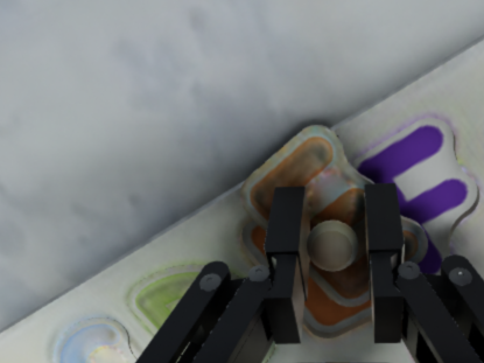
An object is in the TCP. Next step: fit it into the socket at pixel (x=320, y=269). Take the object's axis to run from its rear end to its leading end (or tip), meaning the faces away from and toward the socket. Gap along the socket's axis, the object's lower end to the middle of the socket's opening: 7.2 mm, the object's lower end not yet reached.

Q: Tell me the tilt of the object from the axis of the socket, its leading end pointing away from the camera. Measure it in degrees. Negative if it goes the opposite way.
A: 7.1
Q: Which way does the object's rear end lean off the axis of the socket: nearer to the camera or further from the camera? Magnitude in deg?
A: nearer, 7.1°
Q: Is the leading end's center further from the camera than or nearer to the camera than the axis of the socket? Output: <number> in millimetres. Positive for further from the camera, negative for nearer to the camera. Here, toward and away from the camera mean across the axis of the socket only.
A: -20.1
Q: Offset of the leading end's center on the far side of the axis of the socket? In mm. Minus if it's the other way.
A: -20.1
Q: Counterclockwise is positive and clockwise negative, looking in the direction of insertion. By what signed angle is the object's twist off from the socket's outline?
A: +8.2°
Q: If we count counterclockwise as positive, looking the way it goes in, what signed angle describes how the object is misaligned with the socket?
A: 8.2°
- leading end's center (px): (334,218)
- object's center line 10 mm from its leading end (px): (333,230)
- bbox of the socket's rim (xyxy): [228, 177, 408, 346]
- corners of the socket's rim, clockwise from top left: (228,235), (318,177), (408,301), (322,346)
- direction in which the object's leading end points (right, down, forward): [0.06, -0.32, 0.95]
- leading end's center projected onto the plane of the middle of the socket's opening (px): (336,207)
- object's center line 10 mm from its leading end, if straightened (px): (332,234)
